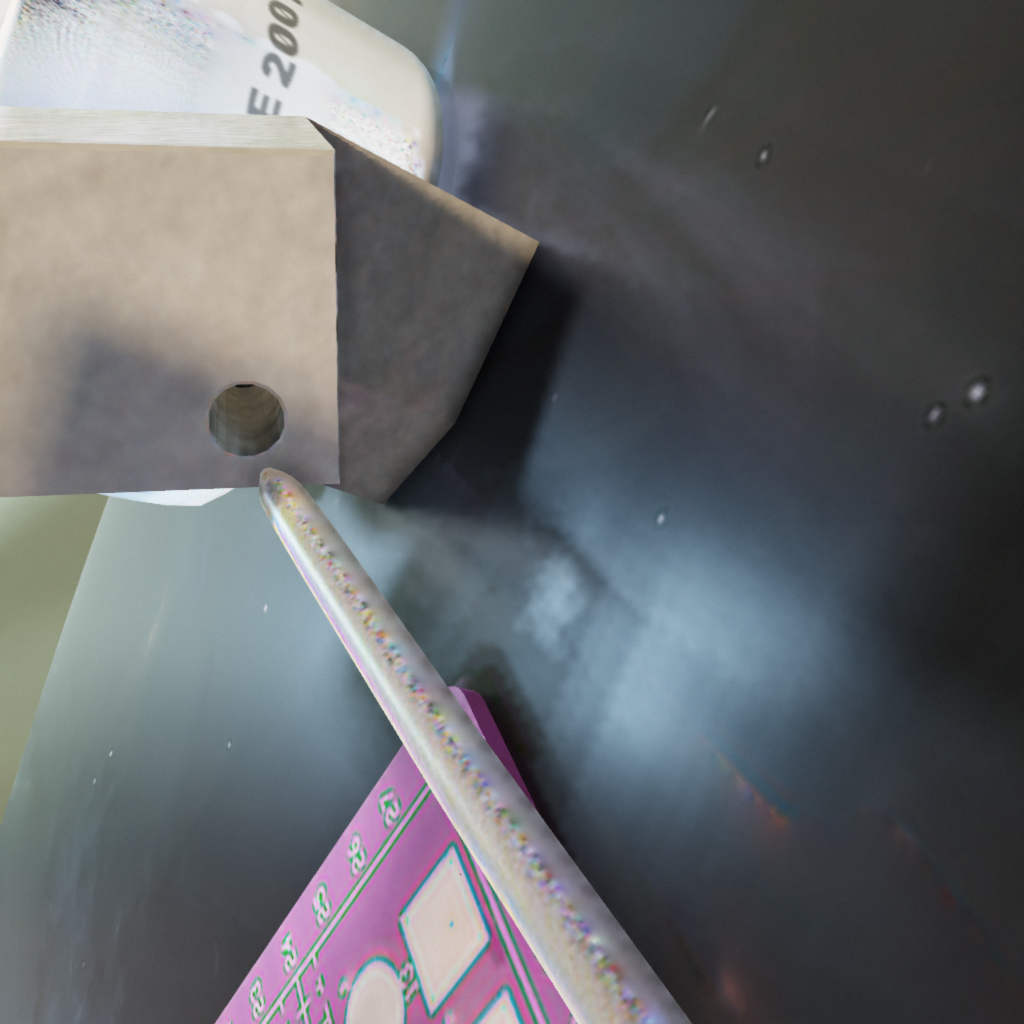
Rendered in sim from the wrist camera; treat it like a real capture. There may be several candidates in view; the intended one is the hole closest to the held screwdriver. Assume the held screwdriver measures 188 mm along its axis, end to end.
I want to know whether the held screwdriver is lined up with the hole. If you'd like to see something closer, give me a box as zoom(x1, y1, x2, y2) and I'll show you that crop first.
zoom(60, 250, 490, 680)
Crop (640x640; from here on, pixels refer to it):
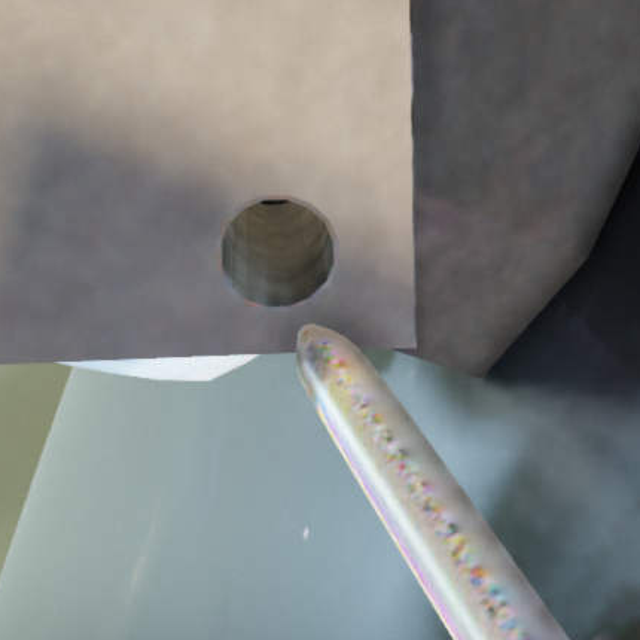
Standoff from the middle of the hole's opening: 16.2 mm
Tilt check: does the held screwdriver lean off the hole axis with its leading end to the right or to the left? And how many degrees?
15.0 degrees left
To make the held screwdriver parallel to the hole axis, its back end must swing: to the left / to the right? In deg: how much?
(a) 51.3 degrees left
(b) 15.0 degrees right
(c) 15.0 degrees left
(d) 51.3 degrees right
c
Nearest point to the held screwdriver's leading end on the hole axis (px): (281, 341)
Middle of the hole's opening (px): (277, 253)
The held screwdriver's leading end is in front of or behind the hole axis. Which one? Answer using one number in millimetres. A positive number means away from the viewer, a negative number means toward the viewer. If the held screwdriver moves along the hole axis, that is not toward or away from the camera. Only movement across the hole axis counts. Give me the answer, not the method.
-0.5
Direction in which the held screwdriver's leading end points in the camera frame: [-0.46, -0.51, 0.72]
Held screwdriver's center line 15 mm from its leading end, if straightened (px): (316, 436)
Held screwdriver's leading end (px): (307, 330)
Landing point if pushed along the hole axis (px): (299, 245)
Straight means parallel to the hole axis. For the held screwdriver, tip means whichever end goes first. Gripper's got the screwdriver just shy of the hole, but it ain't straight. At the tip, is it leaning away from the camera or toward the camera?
Toward
